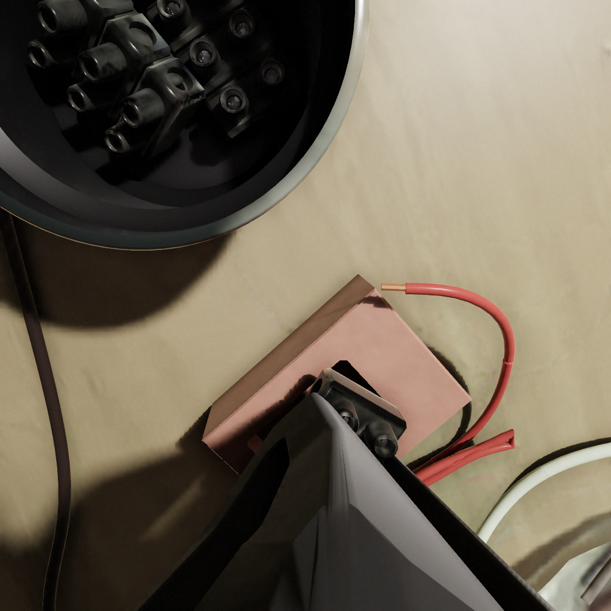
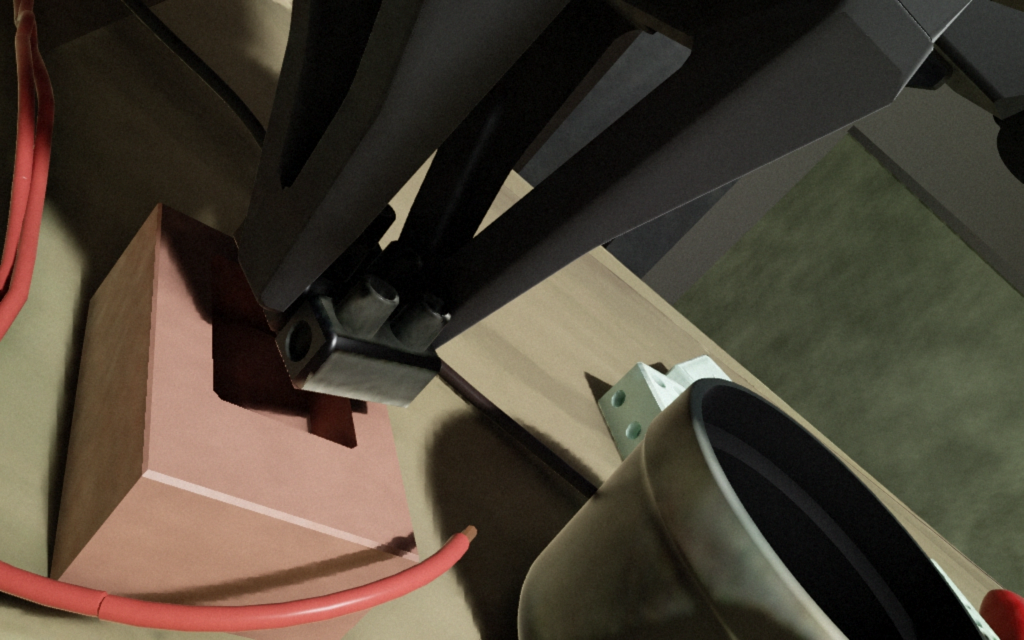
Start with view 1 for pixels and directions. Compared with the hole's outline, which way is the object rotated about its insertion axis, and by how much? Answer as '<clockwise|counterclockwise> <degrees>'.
counterclockwise 16

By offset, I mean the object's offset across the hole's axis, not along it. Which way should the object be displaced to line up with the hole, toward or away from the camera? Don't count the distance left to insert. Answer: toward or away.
away

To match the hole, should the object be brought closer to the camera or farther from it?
Farther

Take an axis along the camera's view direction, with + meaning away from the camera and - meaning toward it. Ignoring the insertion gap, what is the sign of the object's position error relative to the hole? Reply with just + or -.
-
